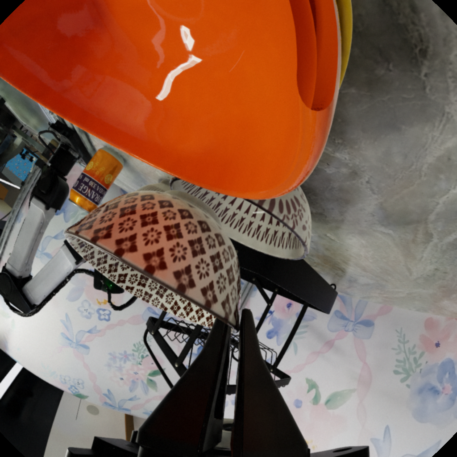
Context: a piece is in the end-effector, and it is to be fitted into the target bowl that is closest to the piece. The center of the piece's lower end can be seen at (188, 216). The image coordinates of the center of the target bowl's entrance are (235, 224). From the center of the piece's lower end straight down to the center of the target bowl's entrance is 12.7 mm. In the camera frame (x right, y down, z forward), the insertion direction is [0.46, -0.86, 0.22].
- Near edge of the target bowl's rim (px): (258, 205)
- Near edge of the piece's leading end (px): (195, 195)
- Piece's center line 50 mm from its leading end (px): (154, 277)
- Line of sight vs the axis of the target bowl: 75 degrees
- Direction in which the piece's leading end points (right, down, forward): [0.35, -0.78, 0.53]
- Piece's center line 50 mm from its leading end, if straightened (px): (154, 277)
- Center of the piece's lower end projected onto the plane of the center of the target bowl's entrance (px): (197, 201)

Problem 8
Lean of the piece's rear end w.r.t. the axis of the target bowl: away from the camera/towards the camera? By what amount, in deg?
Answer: Towards, 19 degrees

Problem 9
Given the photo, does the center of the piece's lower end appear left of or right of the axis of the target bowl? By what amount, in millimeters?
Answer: Left, 33 mm

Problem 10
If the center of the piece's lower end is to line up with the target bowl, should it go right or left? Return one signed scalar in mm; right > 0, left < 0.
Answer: +33

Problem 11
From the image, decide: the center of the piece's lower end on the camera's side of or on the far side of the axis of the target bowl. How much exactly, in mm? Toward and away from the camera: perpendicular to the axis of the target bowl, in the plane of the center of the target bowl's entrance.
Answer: Can't tell exactly from this view: probably between 13 mm to the camera's side and 1 mm to the camera's side. A closer look or another angle would help.

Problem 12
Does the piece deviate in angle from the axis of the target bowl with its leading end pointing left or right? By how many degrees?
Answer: Left, 2 degrees
